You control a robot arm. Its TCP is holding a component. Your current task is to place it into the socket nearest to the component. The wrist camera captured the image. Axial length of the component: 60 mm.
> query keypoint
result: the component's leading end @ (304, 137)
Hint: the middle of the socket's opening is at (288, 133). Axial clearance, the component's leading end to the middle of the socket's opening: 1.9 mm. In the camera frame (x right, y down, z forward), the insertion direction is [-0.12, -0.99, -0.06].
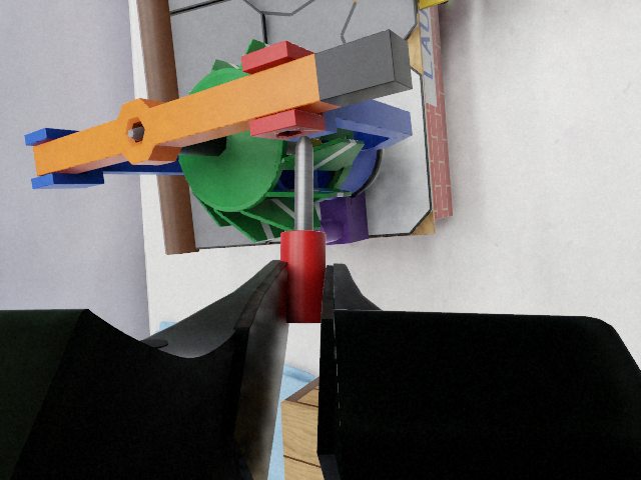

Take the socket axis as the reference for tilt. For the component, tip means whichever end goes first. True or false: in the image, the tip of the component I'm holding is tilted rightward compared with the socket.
True
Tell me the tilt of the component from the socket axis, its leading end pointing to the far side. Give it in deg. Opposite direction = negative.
11
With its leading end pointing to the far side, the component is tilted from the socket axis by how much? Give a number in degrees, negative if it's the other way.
11
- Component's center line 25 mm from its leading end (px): (303, 212)
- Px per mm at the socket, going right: 3.0
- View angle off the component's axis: 70°
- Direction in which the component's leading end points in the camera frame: [0.00, -0.99, 0.14]
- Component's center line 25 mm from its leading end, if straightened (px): (313, 212)
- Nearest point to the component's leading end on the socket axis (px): (289, 139)
